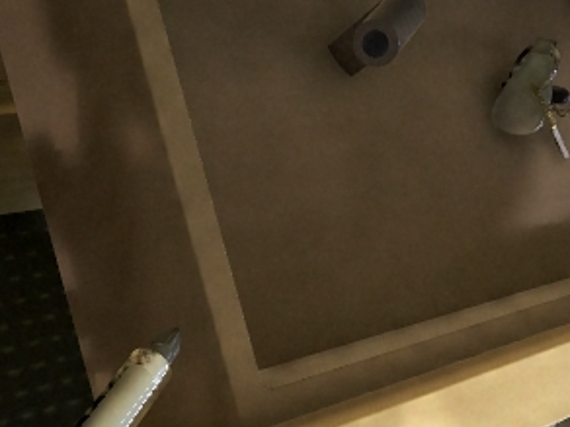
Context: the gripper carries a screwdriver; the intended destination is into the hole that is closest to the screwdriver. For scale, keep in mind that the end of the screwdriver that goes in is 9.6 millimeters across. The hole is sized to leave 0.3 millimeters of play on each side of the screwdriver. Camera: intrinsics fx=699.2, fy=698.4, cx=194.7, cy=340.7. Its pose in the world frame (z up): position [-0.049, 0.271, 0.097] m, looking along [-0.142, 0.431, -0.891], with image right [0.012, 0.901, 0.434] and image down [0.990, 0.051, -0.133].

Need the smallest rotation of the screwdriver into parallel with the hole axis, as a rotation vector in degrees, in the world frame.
[3, 3, 0]
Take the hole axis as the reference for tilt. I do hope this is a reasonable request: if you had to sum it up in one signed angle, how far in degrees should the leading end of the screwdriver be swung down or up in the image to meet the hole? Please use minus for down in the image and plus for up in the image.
+3.4°
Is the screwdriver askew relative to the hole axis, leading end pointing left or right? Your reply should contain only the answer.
Left
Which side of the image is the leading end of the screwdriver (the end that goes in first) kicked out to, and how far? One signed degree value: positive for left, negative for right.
3.0°
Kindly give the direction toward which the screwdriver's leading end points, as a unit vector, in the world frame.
[-0.70, 0.64, -0.31]
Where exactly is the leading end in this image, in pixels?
(179, 328)
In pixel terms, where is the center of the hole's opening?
(375, 44)
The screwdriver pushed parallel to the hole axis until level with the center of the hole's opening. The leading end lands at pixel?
(403, 44)
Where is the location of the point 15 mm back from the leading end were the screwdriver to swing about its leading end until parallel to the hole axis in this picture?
(143, 373)
